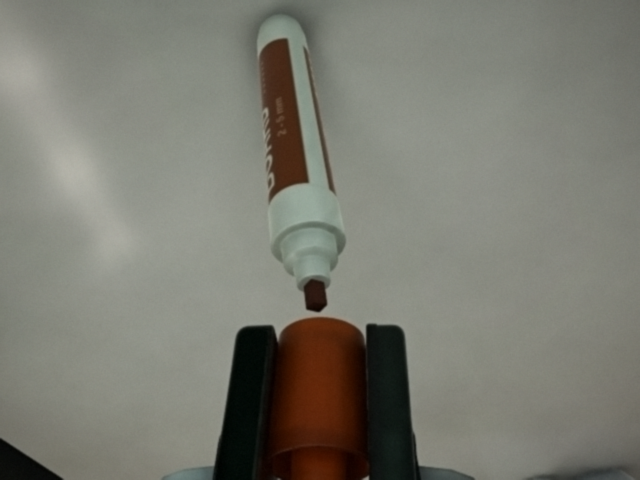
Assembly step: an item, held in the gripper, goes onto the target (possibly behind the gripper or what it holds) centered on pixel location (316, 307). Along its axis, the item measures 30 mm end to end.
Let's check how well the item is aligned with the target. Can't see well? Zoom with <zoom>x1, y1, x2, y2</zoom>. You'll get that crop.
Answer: <zoom>190, 220, 450, 480</zoom>
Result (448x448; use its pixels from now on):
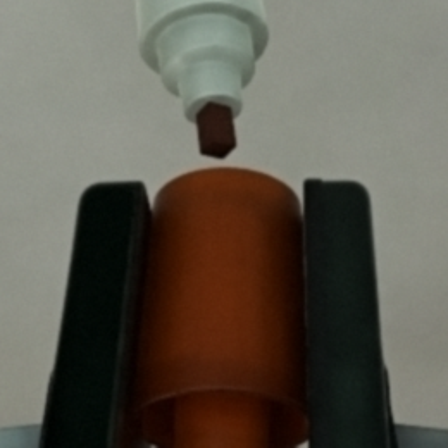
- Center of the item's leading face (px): [227, 208]
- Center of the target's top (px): [218, 151]
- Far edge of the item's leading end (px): [231, 246]
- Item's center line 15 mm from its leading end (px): [224, 326]
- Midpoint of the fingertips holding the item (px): [227, 219]
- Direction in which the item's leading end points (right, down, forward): [0.02, -0.73, 0.68]
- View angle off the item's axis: 58.0 degrees
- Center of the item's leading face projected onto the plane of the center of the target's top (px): [220, 159]
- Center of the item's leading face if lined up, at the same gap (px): [225, 200]
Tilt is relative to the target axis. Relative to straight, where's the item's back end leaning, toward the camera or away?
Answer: It's leaning toward the camera.
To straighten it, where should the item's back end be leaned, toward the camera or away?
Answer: It should be leaned away from the camera.
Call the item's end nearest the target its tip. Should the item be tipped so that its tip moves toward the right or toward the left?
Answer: Its tip should move toward the left.
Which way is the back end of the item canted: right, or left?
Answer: It's canted left.
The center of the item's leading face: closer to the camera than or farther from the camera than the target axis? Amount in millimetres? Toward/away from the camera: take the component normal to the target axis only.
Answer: 2 mm farther
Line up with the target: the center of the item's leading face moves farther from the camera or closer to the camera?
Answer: Closer
